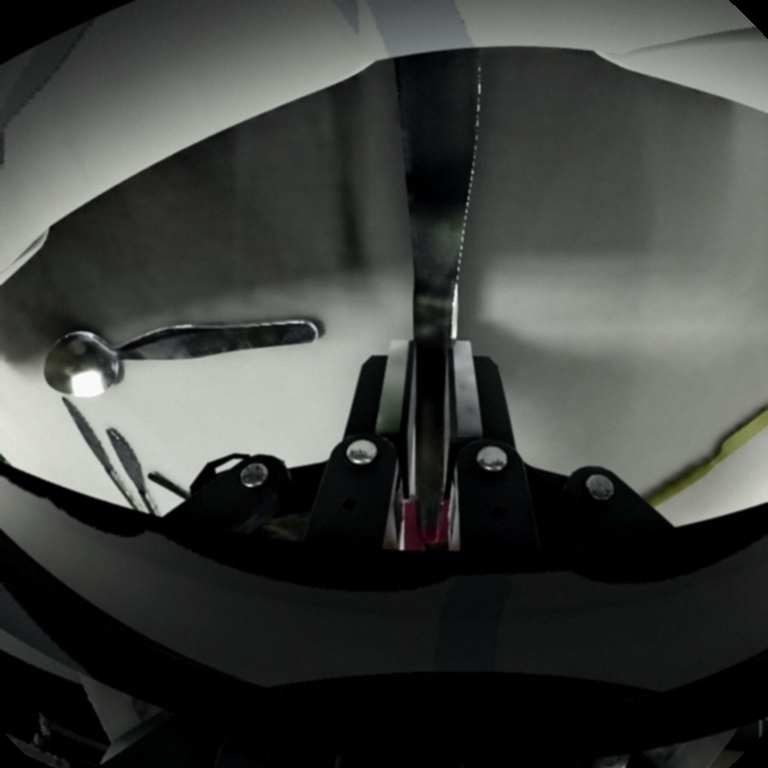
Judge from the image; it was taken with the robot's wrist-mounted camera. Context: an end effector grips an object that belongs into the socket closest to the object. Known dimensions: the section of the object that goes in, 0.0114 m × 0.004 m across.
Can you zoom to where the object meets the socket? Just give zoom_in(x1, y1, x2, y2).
zoom_in(380, 500, 480, 600)
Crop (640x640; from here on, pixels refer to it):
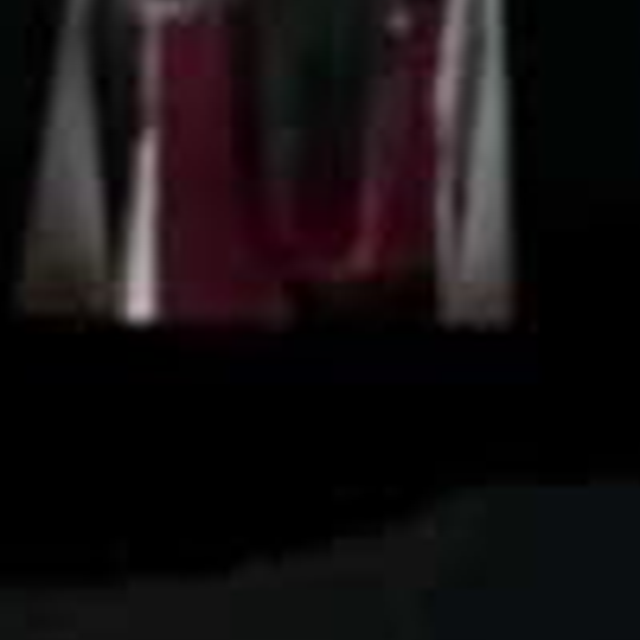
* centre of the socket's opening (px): (377, 319)
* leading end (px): (311, 244)
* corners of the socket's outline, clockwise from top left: (273, 279), (477, 261), (484, 361), (274, 379)
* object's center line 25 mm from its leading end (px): (322, 68)
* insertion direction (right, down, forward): [0.21, 0.74, 0.64]
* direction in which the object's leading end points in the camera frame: [0.07, 0.80, 0.60]
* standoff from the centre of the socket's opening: 9.6 mm
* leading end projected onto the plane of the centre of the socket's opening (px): (324, 292)
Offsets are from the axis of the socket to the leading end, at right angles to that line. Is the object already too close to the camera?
No
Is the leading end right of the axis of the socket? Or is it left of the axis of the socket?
left
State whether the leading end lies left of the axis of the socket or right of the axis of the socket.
left
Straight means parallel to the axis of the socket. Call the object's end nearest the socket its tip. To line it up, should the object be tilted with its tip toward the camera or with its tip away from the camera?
Tilt it 3° with its tip away from the camera.
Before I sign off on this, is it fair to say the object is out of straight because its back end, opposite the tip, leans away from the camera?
Yes
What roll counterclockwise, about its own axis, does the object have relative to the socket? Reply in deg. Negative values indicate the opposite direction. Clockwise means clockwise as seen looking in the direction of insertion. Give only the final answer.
-23
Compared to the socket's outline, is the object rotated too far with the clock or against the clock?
with
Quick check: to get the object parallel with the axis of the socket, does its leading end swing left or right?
right
